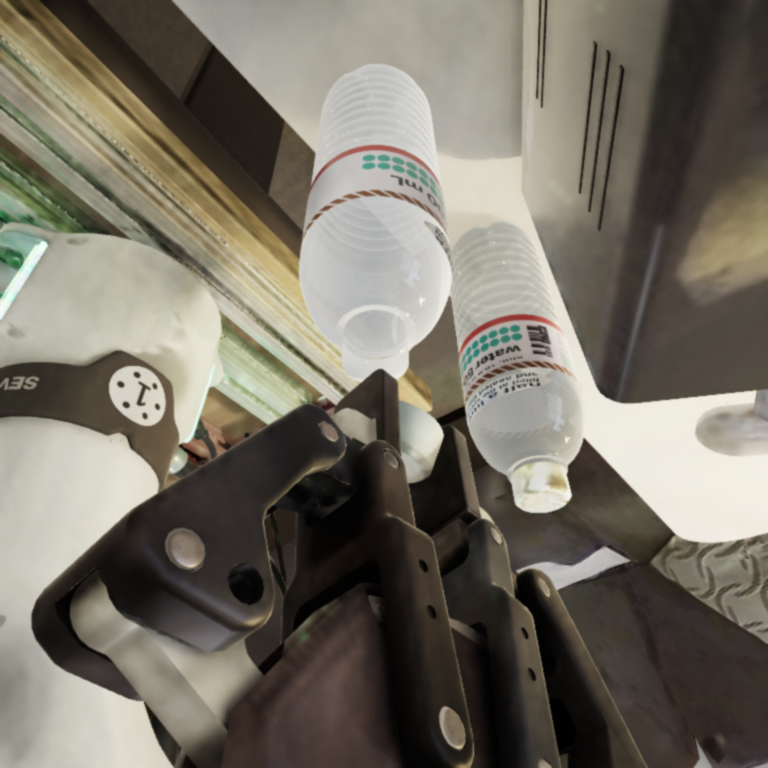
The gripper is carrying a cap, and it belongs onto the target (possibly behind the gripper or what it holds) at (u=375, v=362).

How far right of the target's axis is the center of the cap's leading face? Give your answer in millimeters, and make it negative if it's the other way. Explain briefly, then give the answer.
Leading end at (402, 424), target at (375, 362)
Gap along the axis ≈ 29.2 mm
Pushed straight on, it lands at (399, 357)
Its miss has a component of 24.7 px right
Scale that way ≈ 2.84 px/mm
Offset = 24.7 / 2.84 = 8.7 mm
=> 8.7
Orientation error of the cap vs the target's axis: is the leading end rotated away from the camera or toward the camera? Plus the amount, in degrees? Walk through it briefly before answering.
Leading end at (402, 424)
10 mm back along its center line: (391, 450)
If it were straight, that would be at (403, 451)
The difference has a component of 1.5 px away from the camera
At about 1.8 px/mm, that's 1.5 / 1.8 = 0.8 mm
Its rear end leans asin(0.8 / 10) = 5° that way, so its leading end points toward the camera
=> Toward, 5°
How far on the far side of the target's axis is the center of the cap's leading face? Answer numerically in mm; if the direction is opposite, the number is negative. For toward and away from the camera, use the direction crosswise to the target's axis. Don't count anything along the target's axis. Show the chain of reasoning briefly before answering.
Leading end at (402, 424), target at (375, 362)
Gap along the axis ≈ 29.2 mm
Pushed straight on, it lands at (399, 357)
Its miss has a component of 5.4 px toward the camera
Scale that way ≈ 1.92 px/mm
Offset = 5.4 / 1.92 = 2.8 mm
=> -2.8
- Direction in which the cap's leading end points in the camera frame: [0.35, -0.77, 0.53]
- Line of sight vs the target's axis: 48°
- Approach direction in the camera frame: [-0.01, -0.76, 0.64]
